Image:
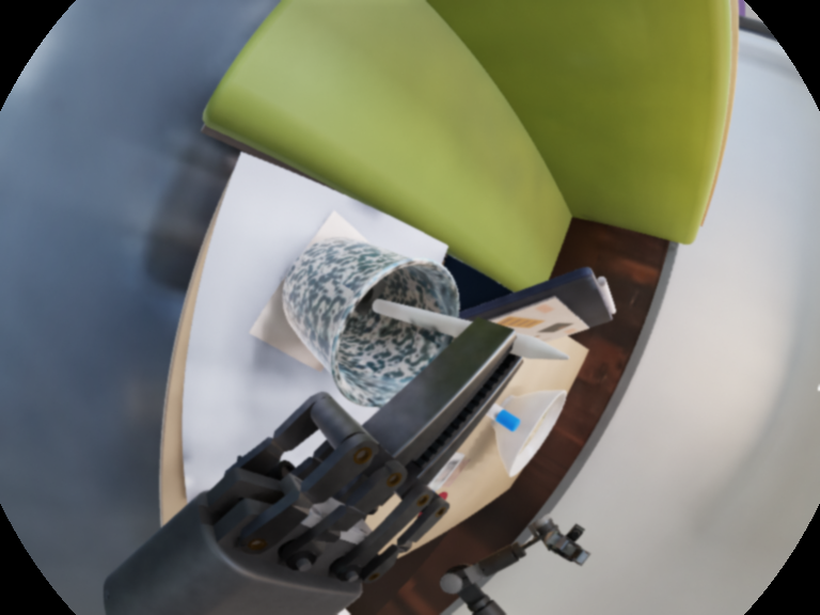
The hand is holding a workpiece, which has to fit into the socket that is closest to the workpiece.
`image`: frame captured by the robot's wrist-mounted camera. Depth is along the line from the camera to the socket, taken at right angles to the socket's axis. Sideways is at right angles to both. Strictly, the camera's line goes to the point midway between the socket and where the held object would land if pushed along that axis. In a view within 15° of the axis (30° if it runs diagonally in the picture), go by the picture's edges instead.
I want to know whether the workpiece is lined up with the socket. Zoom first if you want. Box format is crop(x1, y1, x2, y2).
crop(330, 250, 440, 360)
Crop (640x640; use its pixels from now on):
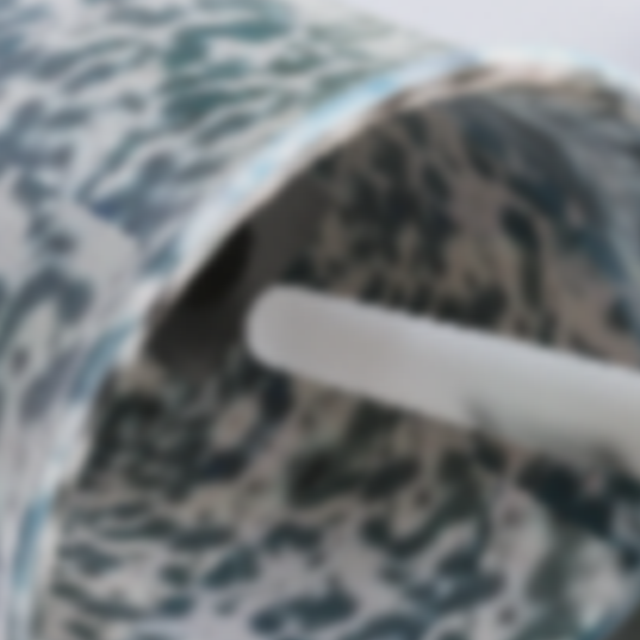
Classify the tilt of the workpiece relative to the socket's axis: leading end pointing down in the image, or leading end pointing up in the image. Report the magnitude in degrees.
9.2 deg down
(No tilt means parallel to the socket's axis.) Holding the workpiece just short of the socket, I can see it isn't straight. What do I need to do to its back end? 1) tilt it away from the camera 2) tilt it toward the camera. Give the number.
1
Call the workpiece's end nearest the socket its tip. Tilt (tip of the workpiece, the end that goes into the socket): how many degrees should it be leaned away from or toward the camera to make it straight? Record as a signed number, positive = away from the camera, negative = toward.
-9.2°
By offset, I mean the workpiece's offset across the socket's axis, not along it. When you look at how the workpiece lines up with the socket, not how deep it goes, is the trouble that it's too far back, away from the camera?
Yes
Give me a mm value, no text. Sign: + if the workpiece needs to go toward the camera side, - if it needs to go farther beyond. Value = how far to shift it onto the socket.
7.8
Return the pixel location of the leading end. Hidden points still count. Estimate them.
[270, 323]
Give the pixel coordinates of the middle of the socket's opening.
[203, 255]
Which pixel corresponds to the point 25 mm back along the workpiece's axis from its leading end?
[405, 360]
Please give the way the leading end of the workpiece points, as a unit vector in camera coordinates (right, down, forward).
[-0.64, -0.16, 0.75]
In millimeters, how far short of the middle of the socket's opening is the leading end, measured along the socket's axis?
7.0 mm
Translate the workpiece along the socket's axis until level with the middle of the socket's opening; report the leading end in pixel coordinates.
[235, 301]
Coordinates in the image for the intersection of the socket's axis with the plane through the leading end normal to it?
[238, 276]
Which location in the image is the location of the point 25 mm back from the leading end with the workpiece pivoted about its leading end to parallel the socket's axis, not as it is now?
[411, 409]
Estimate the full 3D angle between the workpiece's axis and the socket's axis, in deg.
13.0
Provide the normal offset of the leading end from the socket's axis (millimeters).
8.3
